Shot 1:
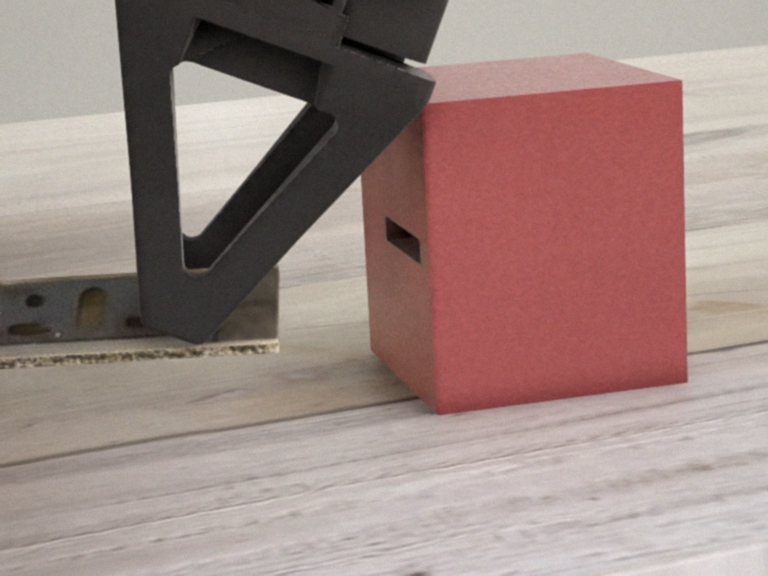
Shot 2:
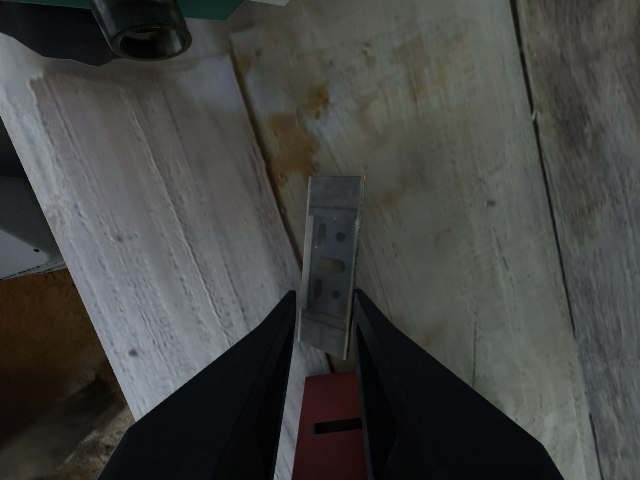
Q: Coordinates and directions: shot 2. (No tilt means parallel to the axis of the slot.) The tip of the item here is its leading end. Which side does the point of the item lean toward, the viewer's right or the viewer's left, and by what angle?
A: The viewer's left, 14°

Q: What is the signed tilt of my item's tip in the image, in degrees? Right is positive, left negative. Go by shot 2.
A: -14°

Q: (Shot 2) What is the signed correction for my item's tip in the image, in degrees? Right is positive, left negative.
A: 14°

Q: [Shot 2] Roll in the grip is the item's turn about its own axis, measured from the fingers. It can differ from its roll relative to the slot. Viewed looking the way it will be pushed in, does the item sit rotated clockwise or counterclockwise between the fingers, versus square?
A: clockwise

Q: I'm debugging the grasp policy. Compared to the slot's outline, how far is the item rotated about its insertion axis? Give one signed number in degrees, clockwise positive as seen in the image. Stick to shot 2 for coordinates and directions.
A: 28°

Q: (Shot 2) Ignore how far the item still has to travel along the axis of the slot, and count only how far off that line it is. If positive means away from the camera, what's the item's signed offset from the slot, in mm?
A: +11.7 mm

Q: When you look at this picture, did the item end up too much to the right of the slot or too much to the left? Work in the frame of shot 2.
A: left

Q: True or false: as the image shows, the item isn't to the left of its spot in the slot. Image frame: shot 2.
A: False
